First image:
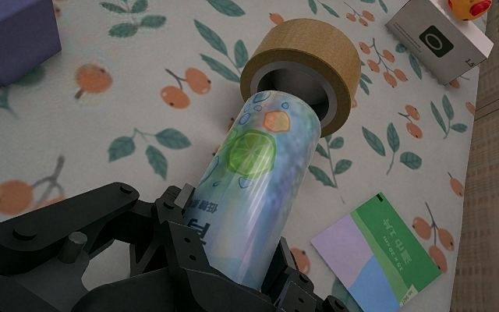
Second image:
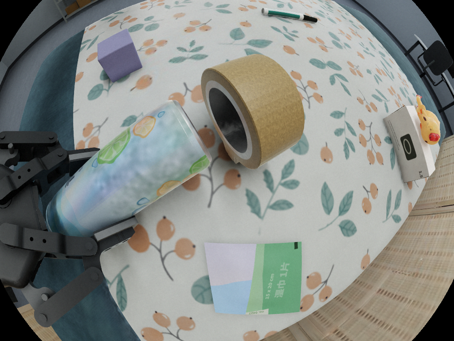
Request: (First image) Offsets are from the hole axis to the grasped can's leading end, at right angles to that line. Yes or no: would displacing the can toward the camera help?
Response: No

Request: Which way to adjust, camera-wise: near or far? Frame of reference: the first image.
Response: Far.

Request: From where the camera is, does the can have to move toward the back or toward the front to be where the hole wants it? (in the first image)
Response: back

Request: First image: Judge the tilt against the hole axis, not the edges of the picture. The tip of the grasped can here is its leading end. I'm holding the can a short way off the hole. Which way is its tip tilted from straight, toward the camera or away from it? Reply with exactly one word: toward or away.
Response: toward

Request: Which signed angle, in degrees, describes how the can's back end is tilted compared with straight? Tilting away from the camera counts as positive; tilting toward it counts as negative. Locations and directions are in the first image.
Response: +6.4°
